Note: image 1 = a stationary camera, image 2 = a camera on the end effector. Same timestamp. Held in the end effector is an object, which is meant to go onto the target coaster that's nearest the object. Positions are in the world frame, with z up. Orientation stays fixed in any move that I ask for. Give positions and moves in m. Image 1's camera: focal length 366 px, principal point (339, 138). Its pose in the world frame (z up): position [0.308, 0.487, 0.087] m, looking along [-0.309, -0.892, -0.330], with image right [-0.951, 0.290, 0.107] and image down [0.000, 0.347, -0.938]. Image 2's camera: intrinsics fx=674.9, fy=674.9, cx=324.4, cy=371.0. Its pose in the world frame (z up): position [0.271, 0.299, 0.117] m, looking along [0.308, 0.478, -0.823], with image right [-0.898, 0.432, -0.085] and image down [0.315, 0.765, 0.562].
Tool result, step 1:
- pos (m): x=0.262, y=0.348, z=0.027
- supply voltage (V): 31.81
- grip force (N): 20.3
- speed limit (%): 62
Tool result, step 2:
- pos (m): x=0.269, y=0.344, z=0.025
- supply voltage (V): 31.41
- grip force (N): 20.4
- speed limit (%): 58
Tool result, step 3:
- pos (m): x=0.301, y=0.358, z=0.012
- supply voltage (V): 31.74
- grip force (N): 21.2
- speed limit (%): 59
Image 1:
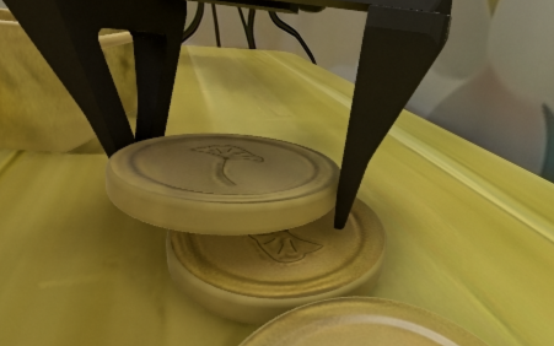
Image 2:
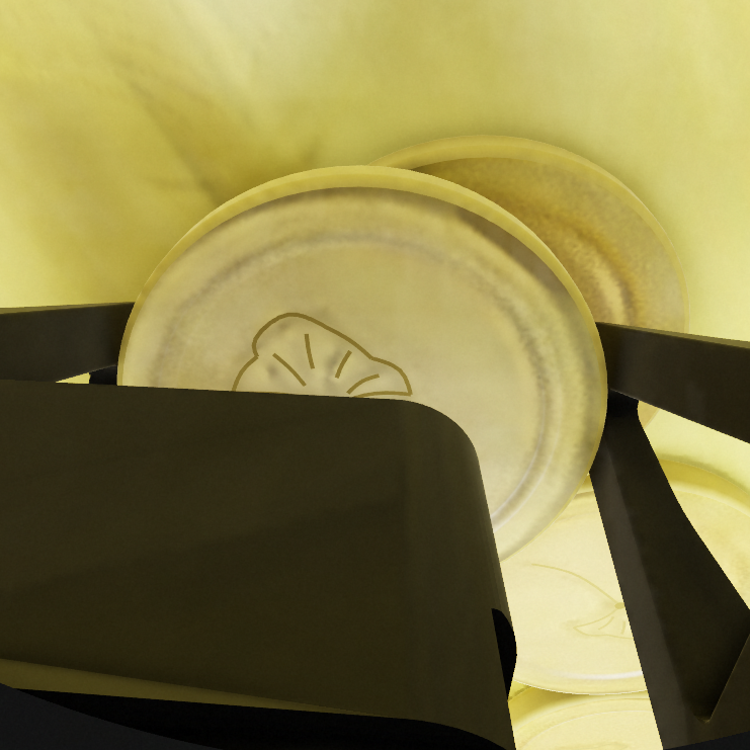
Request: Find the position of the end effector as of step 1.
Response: x=0.262, y=0.348, z=0.027

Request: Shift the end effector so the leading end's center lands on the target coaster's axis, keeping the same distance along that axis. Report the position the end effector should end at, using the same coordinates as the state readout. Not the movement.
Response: x=0.283, y=0.367, z=0.012

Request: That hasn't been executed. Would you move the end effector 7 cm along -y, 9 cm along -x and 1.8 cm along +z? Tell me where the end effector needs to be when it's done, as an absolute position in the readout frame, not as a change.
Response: x=0.211, y=0.288, z=0.030

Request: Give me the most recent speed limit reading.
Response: 59%
